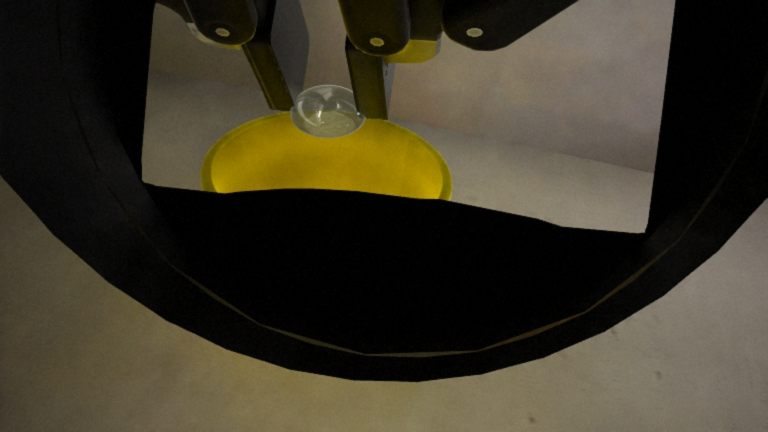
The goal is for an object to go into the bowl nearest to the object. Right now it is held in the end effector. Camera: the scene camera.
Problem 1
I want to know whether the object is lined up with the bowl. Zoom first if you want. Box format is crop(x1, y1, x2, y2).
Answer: crop(60, 0, 480, 420)
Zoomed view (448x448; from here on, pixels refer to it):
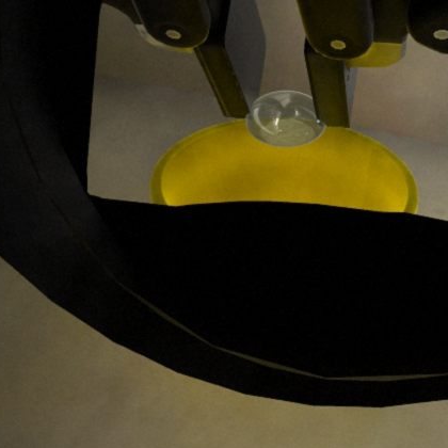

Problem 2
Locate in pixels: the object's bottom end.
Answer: [285, 132]

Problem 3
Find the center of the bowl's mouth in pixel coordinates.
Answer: [286, 179]

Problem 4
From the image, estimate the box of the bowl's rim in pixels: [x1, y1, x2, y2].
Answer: [162, 120, 407, 254]

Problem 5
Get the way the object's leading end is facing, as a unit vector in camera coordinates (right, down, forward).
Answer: [-0.04, 0.82, 0.57]

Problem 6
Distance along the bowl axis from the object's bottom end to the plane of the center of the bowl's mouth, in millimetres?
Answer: 2.9 mm

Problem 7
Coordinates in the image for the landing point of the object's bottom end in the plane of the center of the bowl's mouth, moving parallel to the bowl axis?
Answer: [285, 143]

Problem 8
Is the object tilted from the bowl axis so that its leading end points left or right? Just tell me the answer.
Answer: Right

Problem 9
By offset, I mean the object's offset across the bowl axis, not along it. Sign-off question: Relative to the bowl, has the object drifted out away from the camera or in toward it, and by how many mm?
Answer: Out away from the camera, 15.8 mm

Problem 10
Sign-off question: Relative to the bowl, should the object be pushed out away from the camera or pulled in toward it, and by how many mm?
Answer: In toward the camera, 15.8 mm

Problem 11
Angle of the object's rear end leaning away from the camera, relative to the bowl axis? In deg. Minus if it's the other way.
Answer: 1
